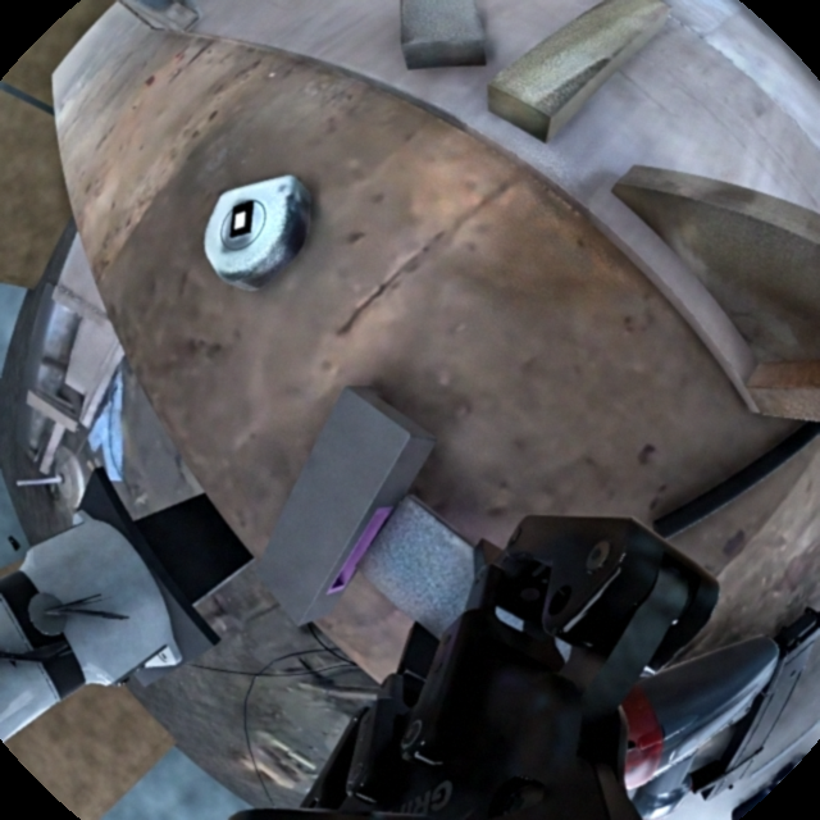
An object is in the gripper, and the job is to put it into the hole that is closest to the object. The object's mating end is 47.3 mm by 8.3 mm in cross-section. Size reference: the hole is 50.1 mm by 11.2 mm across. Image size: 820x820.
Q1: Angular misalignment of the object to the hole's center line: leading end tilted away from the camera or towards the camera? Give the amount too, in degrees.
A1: Towards, 1 degree
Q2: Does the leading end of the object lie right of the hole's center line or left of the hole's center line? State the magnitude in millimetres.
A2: Right, 16.1 mm
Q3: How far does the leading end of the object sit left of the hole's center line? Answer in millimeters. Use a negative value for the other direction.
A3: -16.1
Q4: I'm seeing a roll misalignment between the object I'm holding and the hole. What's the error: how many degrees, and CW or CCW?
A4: 5° CW
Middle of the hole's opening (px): (358, 553)
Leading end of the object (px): (382, 531)
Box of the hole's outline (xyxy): [329, 512, 389, 589]
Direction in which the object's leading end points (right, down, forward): [-0.72, -0.49, 0.49]
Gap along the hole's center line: 0.2 mm
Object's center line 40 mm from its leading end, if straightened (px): (443, 584)
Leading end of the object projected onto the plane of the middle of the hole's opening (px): (382, 530)
